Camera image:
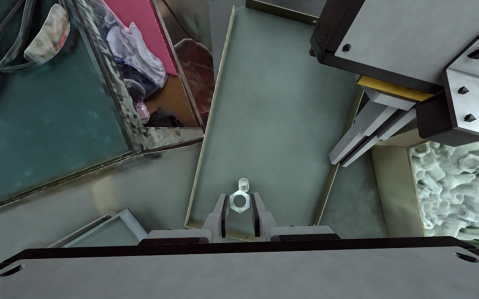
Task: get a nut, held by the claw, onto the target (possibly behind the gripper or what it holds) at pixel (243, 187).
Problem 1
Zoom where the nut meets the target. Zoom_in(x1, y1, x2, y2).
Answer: zoom_in(190, 160, 290, 260)
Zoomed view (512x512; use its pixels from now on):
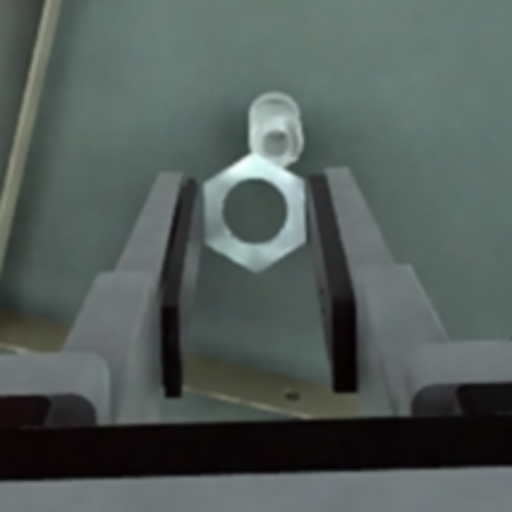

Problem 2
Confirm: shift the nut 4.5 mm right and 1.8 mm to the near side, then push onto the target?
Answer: Not yet. Tilt the nut's tail end 19° to the far side, pivoting on its leading end. Then make that move, and guide it straight on.

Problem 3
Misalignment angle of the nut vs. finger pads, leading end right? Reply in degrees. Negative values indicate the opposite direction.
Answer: 1

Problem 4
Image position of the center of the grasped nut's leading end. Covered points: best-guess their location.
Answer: [255, 210]

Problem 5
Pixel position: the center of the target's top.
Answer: [276, 143]

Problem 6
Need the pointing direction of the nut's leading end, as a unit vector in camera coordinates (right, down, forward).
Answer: [0.02, 0.21, 0.98]

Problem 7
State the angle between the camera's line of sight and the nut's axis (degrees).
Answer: 5

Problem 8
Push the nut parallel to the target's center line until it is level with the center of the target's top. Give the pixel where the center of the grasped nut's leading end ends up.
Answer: [254, 152]

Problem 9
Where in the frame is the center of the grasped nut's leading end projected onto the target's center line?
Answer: [280, 199]

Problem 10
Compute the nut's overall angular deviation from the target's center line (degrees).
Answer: 19
